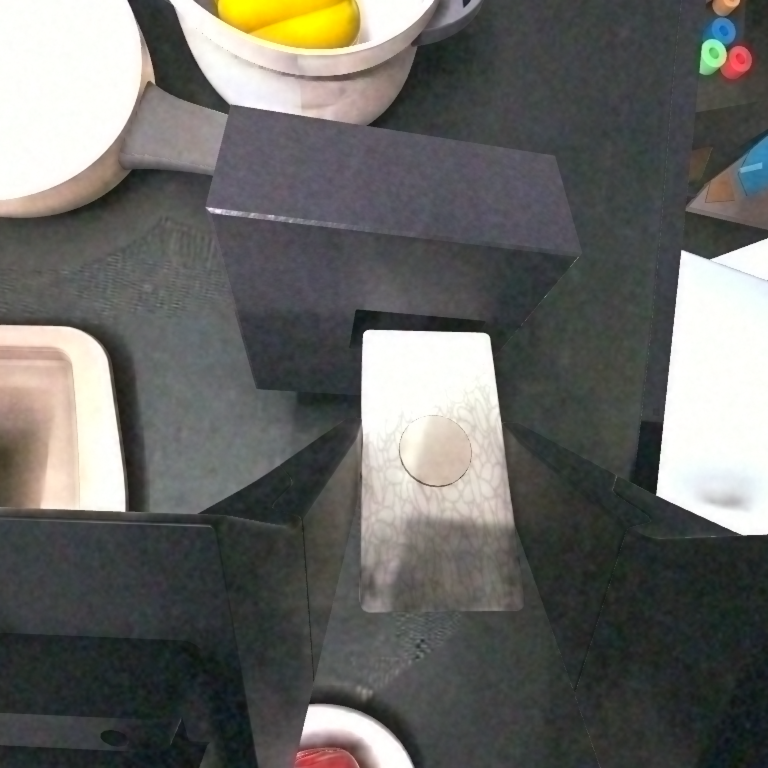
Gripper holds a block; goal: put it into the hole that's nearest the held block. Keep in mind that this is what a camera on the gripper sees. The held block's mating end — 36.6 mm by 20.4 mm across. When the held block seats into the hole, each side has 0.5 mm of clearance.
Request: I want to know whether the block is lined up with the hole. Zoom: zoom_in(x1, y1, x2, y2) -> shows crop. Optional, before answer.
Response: zoom_in(220, 160, 660, 600)
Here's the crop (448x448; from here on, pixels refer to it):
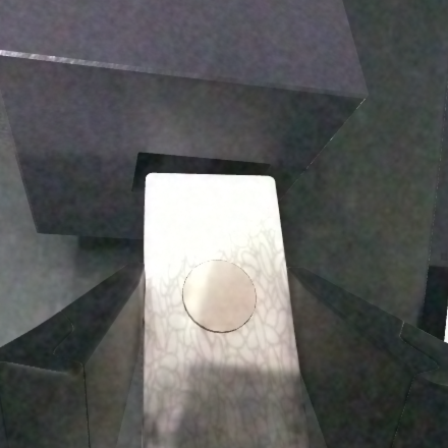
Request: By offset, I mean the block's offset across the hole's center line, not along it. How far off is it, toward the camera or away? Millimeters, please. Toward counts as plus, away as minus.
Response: -3.6 mm
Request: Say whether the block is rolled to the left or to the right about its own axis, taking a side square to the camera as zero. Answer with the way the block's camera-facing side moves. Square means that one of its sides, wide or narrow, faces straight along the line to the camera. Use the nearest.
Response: right
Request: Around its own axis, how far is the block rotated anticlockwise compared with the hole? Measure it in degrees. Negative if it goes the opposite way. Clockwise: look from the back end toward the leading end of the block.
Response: 5
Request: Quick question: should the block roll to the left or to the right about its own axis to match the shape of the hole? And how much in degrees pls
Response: right, 5°
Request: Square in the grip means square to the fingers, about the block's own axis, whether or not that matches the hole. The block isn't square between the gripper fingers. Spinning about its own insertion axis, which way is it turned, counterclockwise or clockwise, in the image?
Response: clockwise
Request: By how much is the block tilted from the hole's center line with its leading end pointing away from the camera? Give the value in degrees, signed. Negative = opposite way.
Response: 0
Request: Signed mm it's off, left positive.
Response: -2.2 mm
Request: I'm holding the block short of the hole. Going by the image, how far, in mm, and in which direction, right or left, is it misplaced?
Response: 2.2 mm, right
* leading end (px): (205, 191)
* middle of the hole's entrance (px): (197, 178)
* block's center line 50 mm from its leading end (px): (214, 364)
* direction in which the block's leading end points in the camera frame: [-0.01, -0.91, 0.42]
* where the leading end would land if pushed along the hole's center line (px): (205, 184)
